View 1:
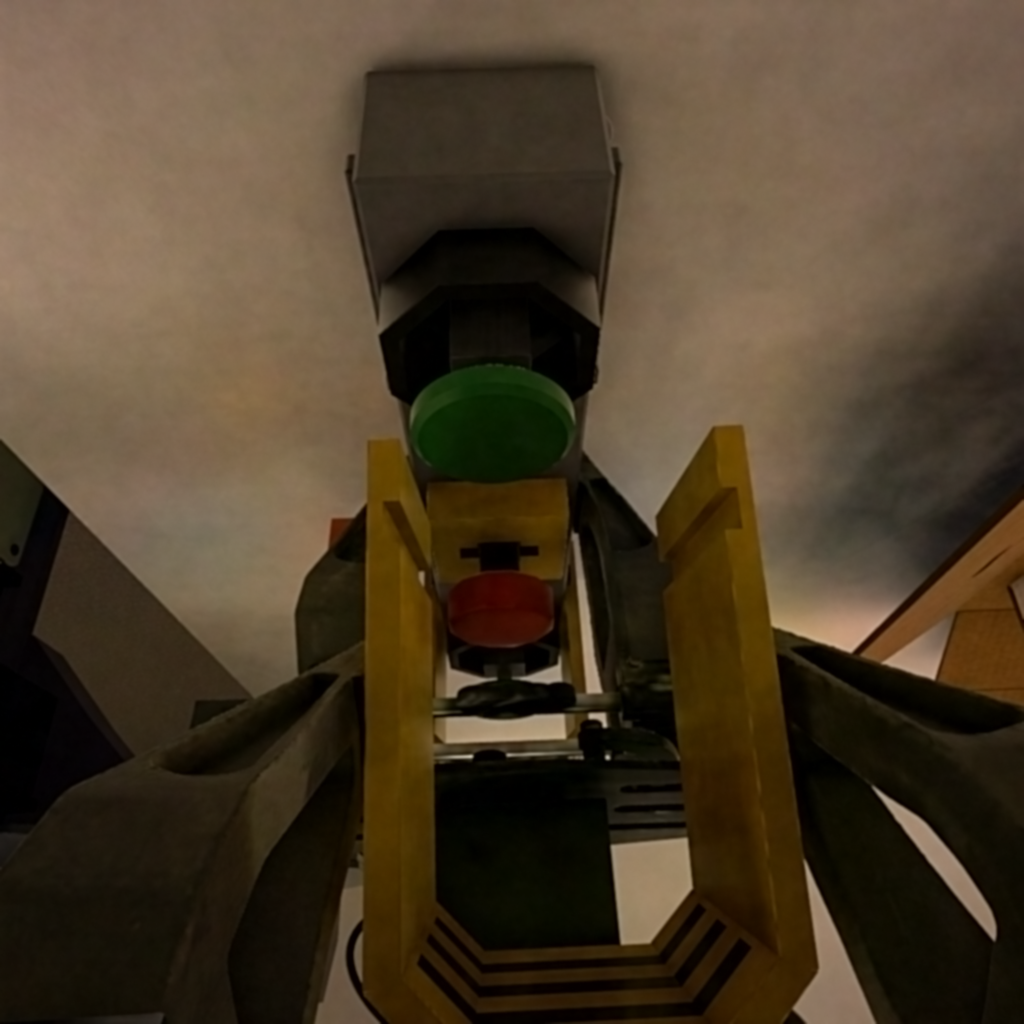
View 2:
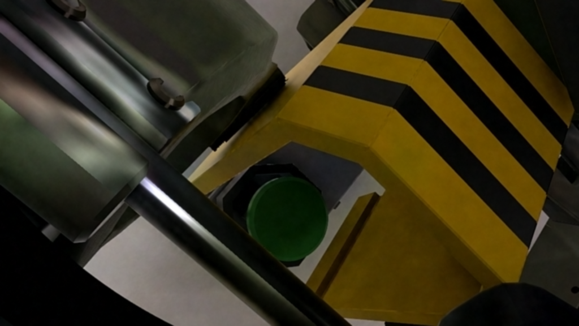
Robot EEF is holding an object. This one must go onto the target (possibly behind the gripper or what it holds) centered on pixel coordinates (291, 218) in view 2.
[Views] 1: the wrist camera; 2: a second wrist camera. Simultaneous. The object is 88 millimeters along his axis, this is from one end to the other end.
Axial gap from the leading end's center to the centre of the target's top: 10.0 mm

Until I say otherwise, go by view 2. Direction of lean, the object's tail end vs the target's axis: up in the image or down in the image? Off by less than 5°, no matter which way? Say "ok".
Up

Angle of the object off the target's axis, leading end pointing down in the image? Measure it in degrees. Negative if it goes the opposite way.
12
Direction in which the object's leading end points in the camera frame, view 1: [-0.04, -0.96, 0.29]
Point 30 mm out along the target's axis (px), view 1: (496, 582)
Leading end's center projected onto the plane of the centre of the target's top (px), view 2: (271, 202)
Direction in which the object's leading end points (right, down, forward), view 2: [-0.46, 0.25, 0.85]

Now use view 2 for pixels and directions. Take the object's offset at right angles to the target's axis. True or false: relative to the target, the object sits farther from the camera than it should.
False

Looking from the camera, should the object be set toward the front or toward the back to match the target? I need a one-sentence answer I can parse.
It should be set toward the back.
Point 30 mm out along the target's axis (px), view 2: (322, 224)
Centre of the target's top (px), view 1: (492, 442)
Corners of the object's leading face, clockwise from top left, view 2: (258, 99), (367, 204), (302, 315), (168, 200)
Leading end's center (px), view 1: (548, 482)

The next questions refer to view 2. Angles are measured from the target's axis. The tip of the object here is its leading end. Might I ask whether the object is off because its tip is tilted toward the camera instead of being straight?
Yes
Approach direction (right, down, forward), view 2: [-0.32, 0.06, 0.94]
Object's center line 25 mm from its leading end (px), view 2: (315, 188)
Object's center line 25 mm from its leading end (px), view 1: (556, 616)
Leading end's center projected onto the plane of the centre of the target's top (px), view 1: (545, 439)
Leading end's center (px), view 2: (279, 202)
